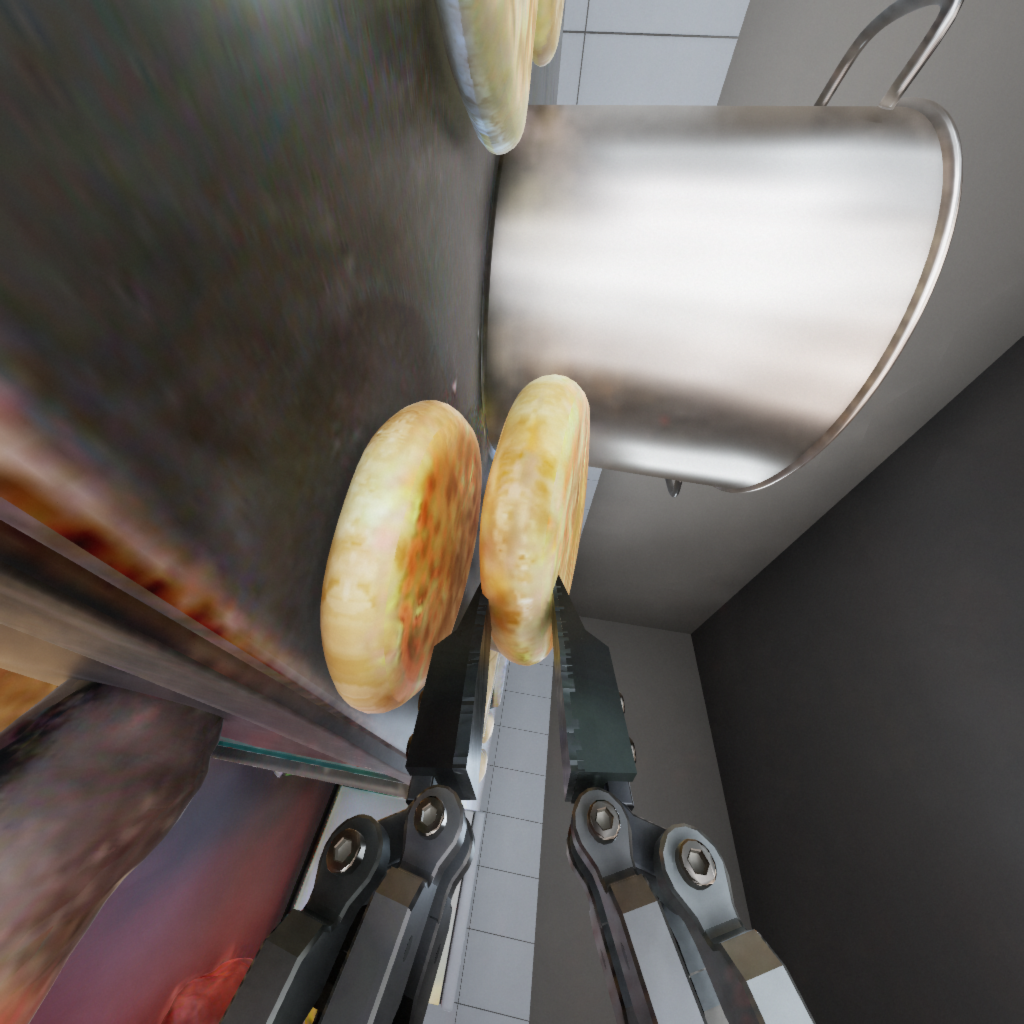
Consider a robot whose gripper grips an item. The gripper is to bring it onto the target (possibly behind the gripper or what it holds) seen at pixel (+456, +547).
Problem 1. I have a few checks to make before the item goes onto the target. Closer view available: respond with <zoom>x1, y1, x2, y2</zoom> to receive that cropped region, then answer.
<zoom>200, 280, 720, 800</zoom>
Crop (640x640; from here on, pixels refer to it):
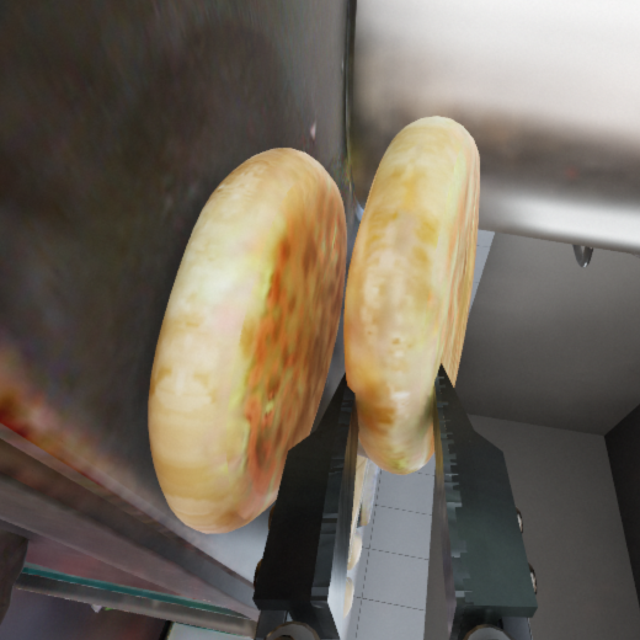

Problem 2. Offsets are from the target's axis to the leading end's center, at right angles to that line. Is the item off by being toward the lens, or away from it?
Away from the lens, 11.6 mm.

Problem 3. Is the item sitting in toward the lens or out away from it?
out

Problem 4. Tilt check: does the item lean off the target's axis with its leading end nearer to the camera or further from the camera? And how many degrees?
Further, 11.6 degrees
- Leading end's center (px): (395, 287)
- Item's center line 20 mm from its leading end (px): (450, 294)
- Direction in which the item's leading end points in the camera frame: [-0.96, -0.12, 0.27]
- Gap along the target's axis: 24.5 mm
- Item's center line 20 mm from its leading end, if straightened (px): (450, 294)
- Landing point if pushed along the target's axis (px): (330, 278)
